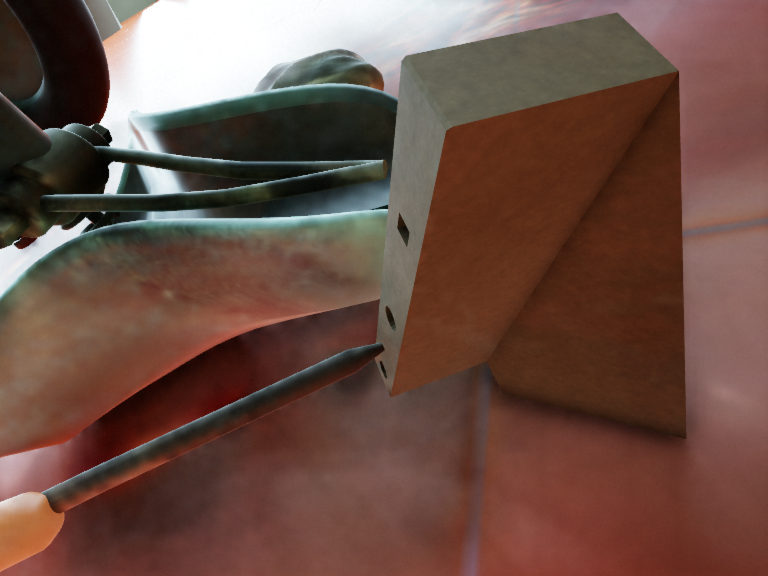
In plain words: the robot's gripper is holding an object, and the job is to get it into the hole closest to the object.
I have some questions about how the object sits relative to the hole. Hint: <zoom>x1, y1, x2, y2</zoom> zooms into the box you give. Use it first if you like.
<zoom>250, 270, 450, 470</zoom>
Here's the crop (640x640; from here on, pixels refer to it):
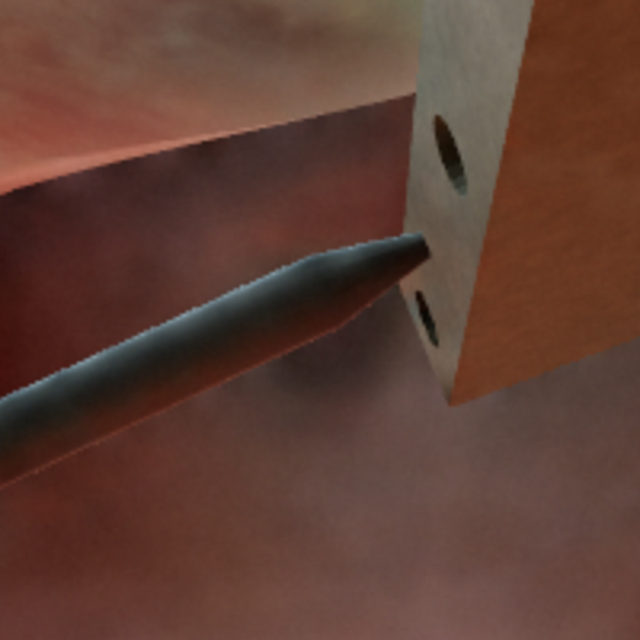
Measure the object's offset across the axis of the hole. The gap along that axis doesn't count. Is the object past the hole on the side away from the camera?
Yes
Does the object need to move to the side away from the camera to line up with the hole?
No
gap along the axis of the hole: 3 mm
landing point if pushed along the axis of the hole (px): [466, 230]
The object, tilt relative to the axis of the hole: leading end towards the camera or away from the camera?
towards
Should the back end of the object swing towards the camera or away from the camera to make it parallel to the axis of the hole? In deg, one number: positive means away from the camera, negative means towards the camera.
-5
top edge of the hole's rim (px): [435, 114]
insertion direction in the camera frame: [0.93, -0.30, 0.22]
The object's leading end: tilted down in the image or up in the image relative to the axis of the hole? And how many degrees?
up, 5 degrees
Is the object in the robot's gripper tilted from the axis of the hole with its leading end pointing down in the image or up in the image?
up
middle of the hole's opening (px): [449, 156]
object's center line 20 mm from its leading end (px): [169, 361]
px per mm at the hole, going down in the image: 14.0
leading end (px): [426, 244]
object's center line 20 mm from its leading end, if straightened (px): [159, 337]
